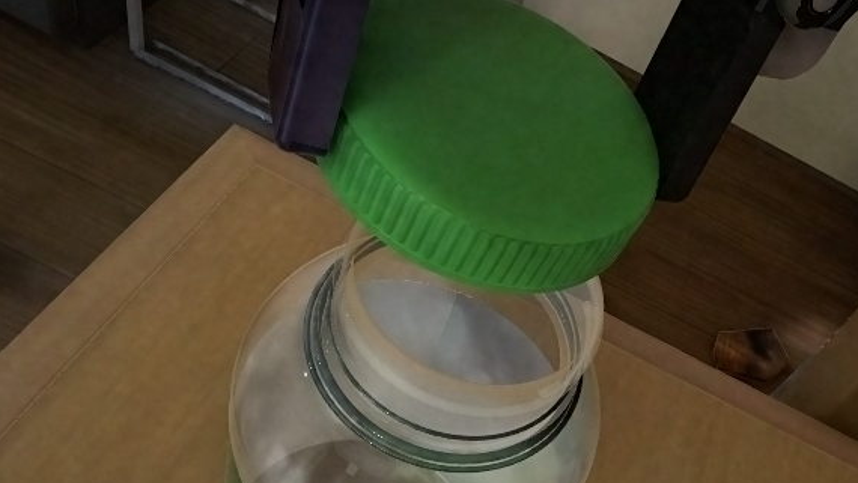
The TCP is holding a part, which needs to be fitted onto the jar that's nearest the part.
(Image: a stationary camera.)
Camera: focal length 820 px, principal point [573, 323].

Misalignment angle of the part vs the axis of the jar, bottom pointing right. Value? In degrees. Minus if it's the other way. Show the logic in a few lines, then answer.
Bottom at [483, 151]
10 mm back along its center line: [504, 110]
If it were straight, that would be at [499, 108]
The difference has a component of 4.6 px right
At about 6.15 px/mm, that's 4.6 / 6.15 = 0.7 mm
Its upper end leans asin(0.7 / 10) = 4° that way, so its bottom points left
=> -4

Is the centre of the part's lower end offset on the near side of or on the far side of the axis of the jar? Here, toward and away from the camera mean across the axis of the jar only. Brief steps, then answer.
Bottom at [483, 151], jar at [481, 274]
Gap along the axis ≈ 14.6 mm
Pushed straight on, it lands at [462, 206]
Its miss has a component of 55.0 px to the far side
Scale that way ≈ 4.01 px/mm
Offset = 55.0 / 4.01 = 13.7 mm
=> far side
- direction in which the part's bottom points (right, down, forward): [-0.43, 0.53, 0.74]
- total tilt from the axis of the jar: 4°
